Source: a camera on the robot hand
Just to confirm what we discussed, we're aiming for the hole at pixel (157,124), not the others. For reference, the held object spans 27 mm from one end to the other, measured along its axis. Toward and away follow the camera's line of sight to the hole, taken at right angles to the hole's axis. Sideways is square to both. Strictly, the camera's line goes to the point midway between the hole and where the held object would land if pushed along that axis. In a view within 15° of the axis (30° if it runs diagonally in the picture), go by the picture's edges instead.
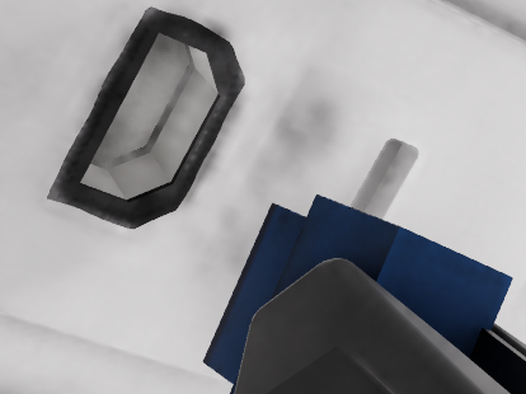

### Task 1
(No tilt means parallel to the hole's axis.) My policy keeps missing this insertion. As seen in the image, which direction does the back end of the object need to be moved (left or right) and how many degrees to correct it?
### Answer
Left, 11 degrees
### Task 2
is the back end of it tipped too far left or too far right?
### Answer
right
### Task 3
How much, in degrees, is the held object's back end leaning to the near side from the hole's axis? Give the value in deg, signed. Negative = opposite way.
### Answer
10
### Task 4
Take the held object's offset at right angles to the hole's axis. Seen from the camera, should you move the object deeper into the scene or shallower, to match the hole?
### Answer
Shallower
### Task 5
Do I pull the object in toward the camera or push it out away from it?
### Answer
Pull it in toward the camera, 11.0 mm.
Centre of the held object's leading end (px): (271, 295)
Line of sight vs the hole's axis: 28°
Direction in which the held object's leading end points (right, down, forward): [-0.42, -0.13, 0.90]
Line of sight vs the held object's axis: 28°
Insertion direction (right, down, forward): [-0.37, -0.38, 0.85]
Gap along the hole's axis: 21.1 mm
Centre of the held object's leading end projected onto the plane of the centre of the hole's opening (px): (202, 203)
